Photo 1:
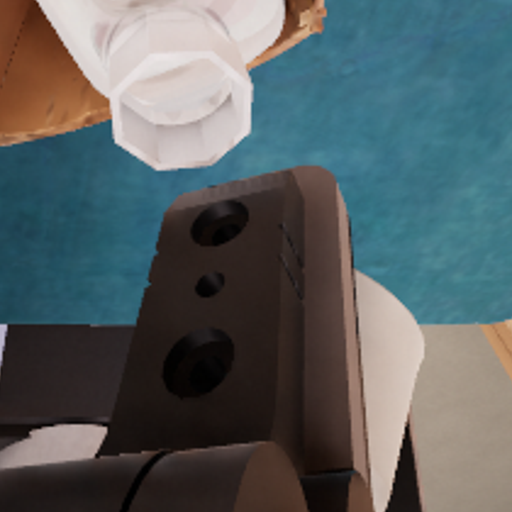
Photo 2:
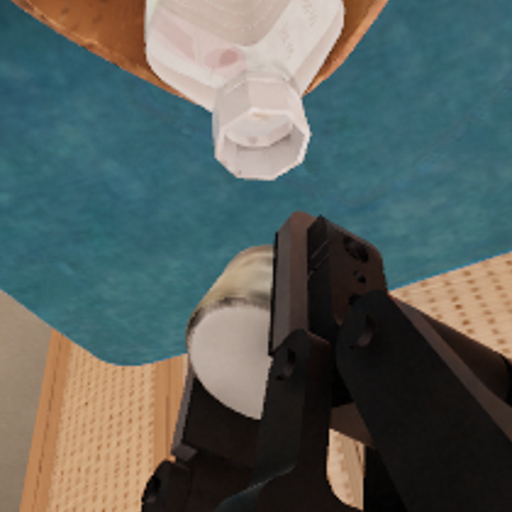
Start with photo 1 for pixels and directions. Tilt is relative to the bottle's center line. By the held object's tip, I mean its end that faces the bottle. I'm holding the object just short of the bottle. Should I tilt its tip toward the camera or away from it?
Away from the camera.
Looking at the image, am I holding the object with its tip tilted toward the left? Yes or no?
No
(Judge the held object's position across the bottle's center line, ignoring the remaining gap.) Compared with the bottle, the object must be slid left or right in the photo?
Left
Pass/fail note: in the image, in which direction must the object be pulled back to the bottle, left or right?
Left
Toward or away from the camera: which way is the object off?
Away from the camera
